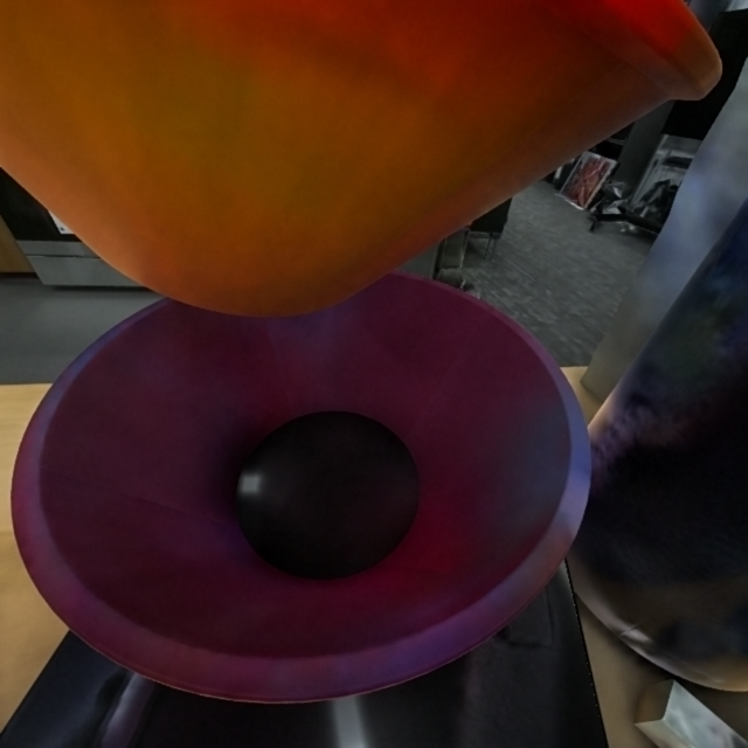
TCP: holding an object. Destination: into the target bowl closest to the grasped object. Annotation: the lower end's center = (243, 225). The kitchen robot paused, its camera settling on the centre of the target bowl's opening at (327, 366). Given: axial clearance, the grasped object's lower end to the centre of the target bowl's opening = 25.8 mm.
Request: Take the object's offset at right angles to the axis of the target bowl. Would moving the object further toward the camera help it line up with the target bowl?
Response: Yes
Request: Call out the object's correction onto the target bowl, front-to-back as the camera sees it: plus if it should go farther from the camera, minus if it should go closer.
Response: -25.9 mm
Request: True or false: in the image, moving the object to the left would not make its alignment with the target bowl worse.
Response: False
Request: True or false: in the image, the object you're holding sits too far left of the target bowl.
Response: True
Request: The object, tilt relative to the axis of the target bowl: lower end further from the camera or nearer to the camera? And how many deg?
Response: Further, 14.6°
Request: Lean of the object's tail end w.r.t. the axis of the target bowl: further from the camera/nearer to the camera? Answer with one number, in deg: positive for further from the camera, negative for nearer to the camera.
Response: -14.6
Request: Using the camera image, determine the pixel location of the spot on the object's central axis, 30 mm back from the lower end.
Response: (256, 74)
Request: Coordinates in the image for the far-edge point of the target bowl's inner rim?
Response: (303, 268)
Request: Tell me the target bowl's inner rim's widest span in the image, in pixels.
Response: 522 px
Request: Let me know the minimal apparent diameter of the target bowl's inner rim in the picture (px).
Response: 377 px
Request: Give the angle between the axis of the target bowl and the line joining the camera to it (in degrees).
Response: 49.6°
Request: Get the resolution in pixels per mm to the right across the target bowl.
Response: 4.1
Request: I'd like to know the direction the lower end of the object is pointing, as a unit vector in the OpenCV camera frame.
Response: [-0.36, 0.57, 0.74]
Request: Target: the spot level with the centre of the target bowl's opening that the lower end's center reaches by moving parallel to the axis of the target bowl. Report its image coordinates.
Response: (261, 316)
